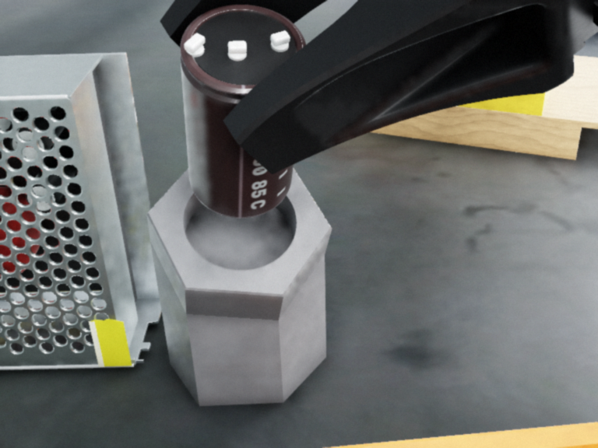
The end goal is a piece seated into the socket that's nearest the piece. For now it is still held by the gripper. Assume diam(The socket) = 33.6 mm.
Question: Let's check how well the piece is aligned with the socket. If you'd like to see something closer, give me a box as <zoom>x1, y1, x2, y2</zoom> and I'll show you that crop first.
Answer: <zoom>50, 50, 380, 380</zoom>
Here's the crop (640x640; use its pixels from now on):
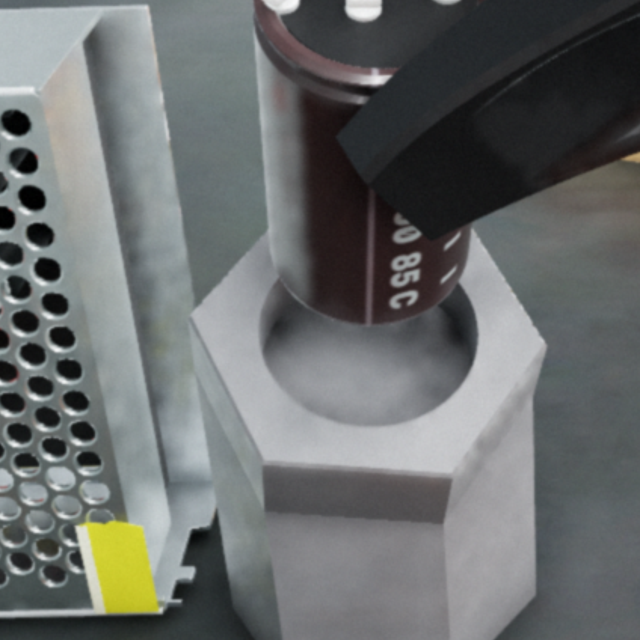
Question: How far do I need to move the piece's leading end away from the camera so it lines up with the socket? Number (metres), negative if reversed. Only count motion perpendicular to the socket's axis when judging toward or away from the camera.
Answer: -0.0041
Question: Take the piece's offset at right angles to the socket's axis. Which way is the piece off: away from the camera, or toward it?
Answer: away
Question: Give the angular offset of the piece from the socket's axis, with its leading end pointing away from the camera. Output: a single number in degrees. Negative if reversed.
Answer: -1.1
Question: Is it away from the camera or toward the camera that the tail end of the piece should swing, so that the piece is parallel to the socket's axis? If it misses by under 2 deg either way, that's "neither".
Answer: neither
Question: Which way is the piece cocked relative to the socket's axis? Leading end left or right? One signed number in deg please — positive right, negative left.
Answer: 1.4
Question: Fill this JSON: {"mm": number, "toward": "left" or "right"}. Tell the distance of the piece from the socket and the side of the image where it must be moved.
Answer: {"mm": 0.8, "toward": "right"}
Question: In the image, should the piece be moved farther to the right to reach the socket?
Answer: Yes
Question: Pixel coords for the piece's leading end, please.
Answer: (369, 248)
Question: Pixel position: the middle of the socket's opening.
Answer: (369, 329)
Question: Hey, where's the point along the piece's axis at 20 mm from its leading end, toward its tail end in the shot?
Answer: (372, 159)
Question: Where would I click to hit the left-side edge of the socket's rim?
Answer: (258, 322)
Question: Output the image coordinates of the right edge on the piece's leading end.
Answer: (467, 254)
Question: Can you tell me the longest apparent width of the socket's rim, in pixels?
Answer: 220
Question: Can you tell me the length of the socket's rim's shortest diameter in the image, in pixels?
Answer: 185
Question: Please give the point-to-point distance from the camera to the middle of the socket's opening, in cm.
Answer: 21.5 cm
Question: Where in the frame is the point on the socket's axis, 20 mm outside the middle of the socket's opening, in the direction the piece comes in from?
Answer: (374, 255)
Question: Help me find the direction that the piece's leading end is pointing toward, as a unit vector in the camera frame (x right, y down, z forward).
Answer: [-0.08, 0.54, 0.84]
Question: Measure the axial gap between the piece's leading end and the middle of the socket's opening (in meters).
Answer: 0.0158
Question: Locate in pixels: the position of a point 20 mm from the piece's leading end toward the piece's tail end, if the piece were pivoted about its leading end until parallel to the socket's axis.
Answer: (375, 161)
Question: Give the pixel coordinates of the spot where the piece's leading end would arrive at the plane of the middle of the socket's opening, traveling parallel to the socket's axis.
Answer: (365, 307)
